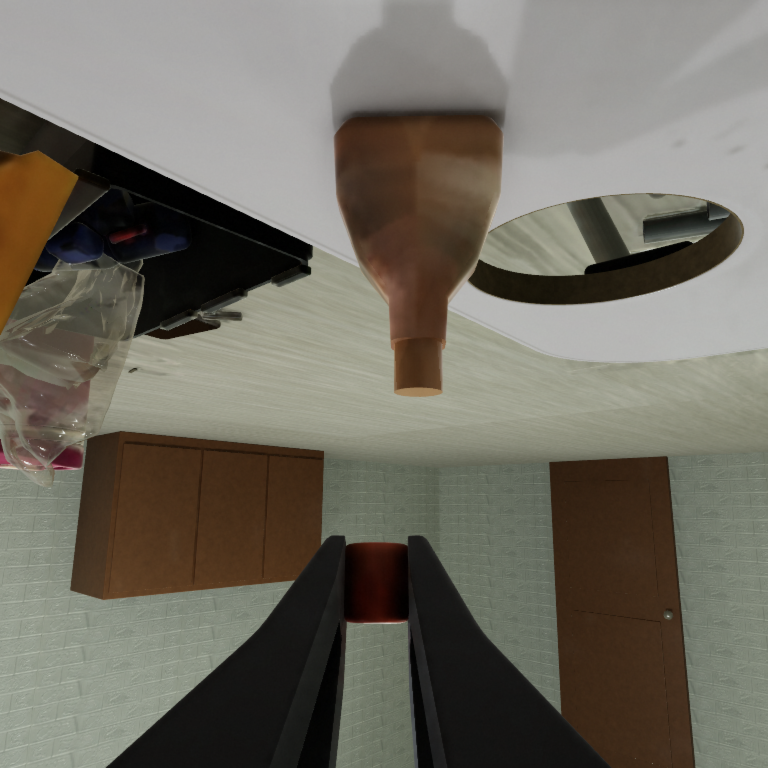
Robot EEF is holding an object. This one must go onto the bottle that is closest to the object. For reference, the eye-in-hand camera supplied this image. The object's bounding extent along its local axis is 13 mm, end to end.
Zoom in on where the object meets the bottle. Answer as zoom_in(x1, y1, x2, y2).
zoom_in(200, 310, 590, 700)
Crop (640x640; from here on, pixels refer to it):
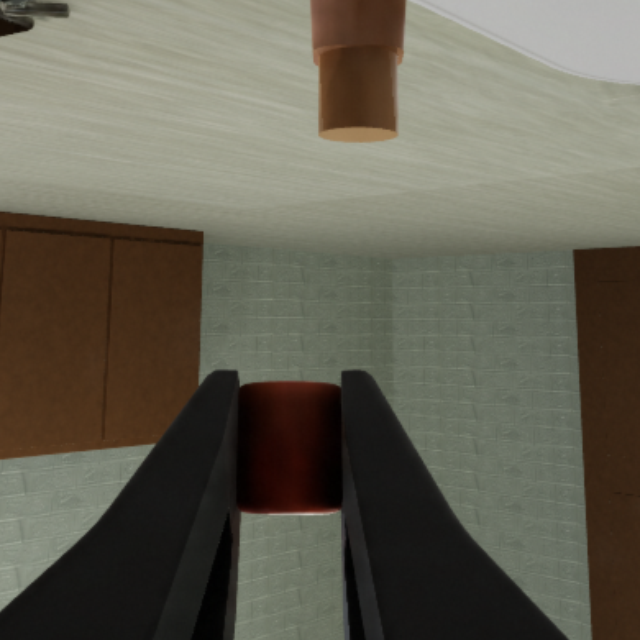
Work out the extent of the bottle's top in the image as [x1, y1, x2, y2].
[318, 127, 398, 142]
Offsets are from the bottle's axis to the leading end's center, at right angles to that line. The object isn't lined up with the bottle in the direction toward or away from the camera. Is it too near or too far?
Too far
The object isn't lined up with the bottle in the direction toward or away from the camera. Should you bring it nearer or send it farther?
Nearer
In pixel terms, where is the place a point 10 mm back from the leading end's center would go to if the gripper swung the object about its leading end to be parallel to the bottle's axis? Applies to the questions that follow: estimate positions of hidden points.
(289,478)
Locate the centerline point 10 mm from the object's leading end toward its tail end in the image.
(289,479)
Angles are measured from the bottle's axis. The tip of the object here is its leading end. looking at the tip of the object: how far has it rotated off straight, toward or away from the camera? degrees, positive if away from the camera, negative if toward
+9°
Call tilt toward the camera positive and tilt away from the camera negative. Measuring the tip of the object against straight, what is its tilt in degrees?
-9°
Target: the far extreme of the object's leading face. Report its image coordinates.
(292,390)
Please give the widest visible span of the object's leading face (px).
111
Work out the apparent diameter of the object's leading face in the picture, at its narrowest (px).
11
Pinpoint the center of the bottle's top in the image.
(358,135)
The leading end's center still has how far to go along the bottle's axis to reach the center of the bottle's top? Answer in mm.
28.3 mm
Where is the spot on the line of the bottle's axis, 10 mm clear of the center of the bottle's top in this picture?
(358,221)
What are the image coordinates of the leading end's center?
(290,385)
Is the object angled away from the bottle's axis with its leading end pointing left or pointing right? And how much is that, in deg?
1° left
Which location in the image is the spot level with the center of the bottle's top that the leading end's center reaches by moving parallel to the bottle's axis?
(293,139)
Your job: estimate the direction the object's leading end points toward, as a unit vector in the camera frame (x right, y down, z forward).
[0.00, -0.94, 0.35]
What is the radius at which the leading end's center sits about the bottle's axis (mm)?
8.2
